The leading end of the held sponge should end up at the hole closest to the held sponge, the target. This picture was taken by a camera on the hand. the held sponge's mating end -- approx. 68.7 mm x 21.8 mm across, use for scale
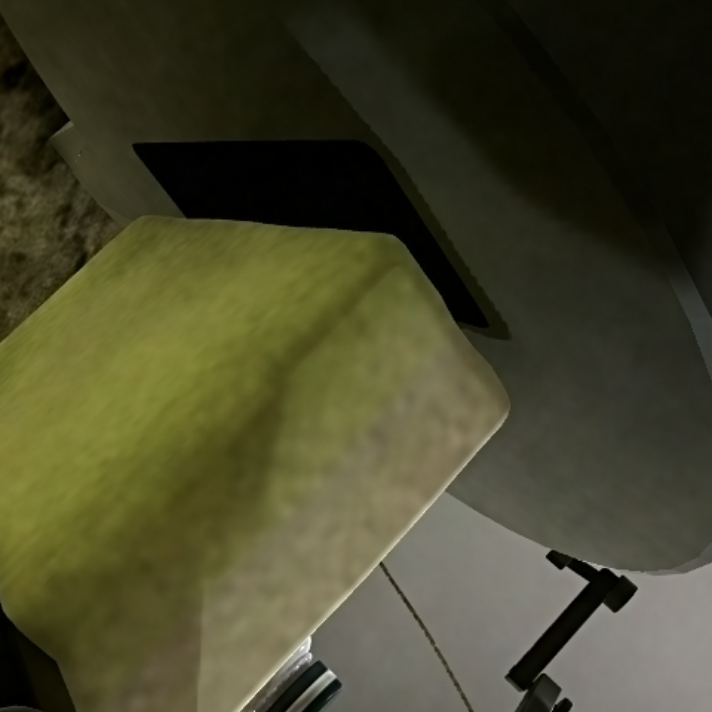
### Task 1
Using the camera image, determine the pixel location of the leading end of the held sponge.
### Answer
(290, 281)
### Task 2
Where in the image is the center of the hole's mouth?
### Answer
(267, 214)
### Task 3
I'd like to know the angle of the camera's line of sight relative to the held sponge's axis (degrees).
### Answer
73°
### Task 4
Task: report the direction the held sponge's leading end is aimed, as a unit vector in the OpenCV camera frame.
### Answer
[0.70, -0.69, 0.20]
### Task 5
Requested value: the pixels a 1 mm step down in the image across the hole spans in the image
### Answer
8.2
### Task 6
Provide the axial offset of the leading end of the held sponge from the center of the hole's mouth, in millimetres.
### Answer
4.2 mm
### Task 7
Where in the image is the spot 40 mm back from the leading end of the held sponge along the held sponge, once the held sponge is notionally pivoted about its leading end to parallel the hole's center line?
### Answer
(40, 519)
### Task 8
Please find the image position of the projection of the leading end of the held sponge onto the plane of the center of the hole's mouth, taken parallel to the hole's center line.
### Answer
(315, 257)
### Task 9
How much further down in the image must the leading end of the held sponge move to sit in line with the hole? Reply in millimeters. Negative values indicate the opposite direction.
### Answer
-7.7
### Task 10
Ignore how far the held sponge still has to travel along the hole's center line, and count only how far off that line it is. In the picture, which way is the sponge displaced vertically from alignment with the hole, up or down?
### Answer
Down
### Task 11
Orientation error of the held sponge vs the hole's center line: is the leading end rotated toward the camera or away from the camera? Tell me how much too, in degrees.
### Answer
Away, 2°
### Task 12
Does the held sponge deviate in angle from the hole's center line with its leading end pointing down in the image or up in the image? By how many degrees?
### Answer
Up, 1°
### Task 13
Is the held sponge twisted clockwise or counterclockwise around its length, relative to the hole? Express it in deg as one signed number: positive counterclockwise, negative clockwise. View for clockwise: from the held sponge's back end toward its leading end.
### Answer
1
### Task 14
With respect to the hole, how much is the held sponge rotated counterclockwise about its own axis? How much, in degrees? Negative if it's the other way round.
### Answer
1
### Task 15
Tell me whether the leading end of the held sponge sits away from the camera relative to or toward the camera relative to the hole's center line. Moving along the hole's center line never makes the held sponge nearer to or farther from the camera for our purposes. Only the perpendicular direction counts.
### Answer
Toward
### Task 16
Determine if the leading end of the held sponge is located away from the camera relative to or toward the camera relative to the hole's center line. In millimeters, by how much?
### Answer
Toward, 2.3 mm
